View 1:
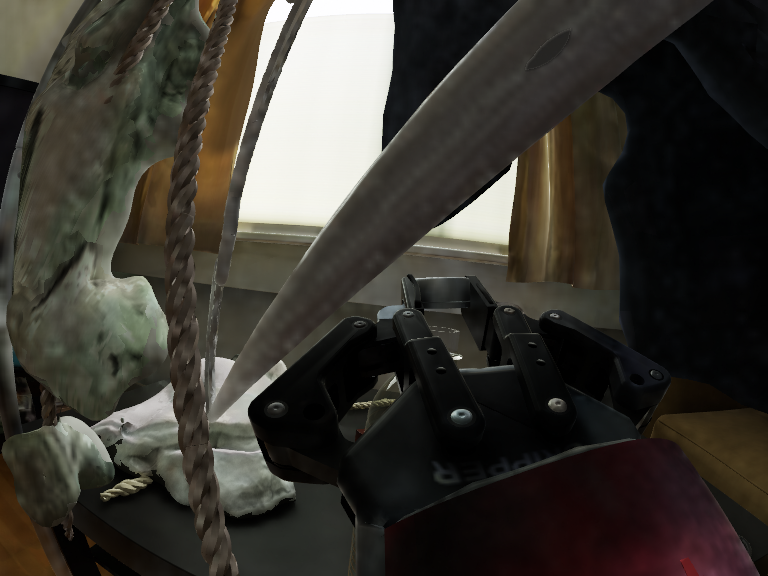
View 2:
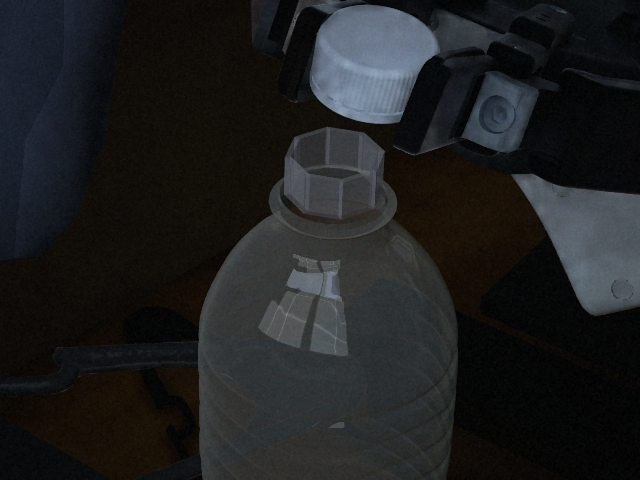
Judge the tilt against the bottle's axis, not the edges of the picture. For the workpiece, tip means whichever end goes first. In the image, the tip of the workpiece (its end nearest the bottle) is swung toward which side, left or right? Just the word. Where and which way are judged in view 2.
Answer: left
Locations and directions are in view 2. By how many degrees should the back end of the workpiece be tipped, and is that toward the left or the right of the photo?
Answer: 7°, toward the left.
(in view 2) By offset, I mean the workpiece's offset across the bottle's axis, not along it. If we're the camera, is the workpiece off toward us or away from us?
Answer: away from us
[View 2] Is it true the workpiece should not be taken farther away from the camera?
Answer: Yes
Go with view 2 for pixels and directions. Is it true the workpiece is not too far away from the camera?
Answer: No
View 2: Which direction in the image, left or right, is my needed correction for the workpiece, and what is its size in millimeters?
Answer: Left, 7 mm
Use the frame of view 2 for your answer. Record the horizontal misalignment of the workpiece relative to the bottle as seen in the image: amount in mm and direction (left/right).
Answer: 7 mm right
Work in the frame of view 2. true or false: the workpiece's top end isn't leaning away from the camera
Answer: true
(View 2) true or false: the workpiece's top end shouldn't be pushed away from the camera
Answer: false
